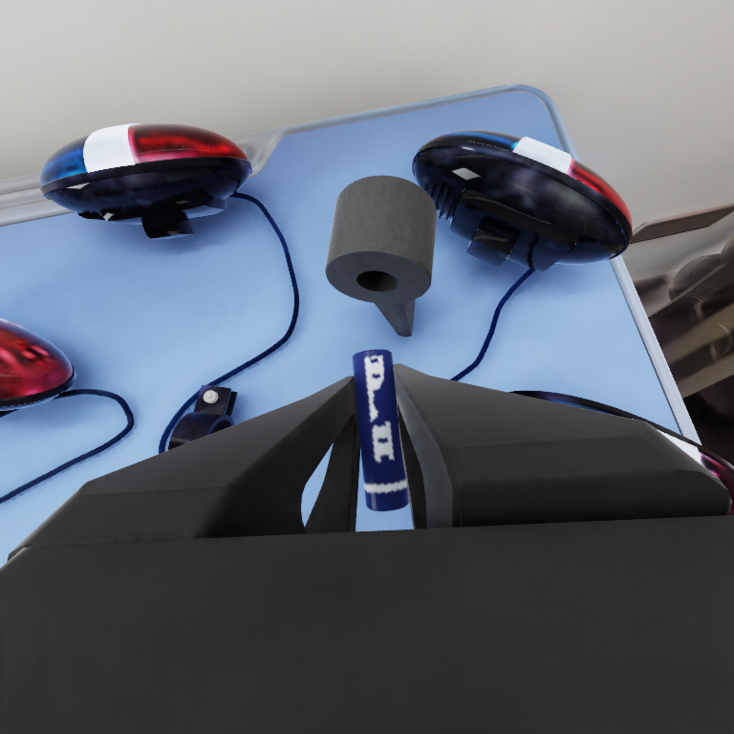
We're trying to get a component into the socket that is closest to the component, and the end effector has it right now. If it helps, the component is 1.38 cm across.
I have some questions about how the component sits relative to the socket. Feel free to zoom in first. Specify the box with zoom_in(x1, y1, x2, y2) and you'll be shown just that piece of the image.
zoom_in(240, 210, 540, 510)
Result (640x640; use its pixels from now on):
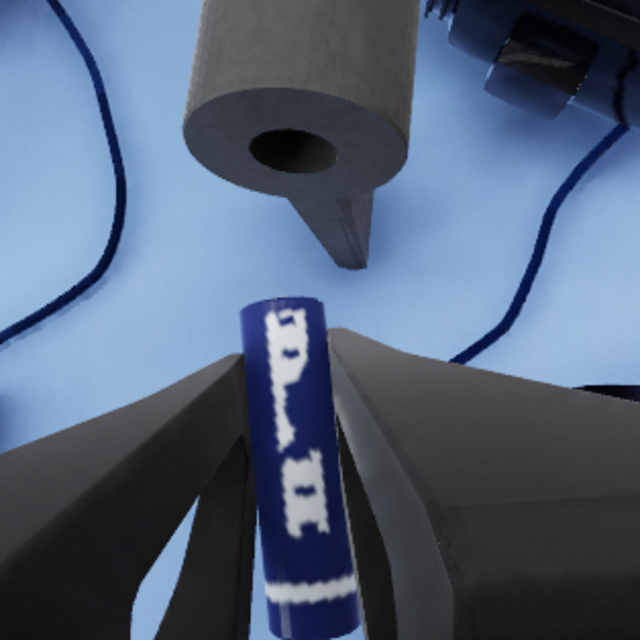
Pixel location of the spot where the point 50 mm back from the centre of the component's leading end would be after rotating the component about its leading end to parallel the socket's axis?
(240, 629)
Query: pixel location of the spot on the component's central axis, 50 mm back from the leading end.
(315, 626)
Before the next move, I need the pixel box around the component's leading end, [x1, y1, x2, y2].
[237, 289, 323, 309]
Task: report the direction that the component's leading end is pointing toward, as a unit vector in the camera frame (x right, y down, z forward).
[-0.10, -0.98, 0.16]
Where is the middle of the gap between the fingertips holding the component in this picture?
(290, 376)
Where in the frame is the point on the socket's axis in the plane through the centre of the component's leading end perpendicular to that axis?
(275, 298)
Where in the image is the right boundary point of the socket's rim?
(338, 158)
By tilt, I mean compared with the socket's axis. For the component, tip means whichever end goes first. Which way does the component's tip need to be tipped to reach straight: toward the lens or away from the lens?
Away from the lens, by 2°.
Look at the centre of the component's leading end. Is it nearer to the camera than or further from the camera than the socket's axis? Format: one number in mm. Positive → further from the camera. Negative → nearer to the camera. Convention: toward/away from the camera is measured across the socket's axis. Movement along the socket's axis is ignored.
0.8
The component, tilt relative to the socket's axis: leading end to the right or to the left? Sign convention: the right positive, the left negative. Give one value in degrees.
-13
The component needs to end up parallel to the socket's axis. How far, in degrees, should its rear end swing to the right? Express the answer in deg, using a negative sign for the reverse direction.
-13
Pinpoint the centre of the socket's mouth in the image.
(293, 152)
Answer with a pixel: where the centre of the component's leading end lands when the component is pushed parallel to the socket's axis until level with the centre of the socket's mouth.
(297, 155)
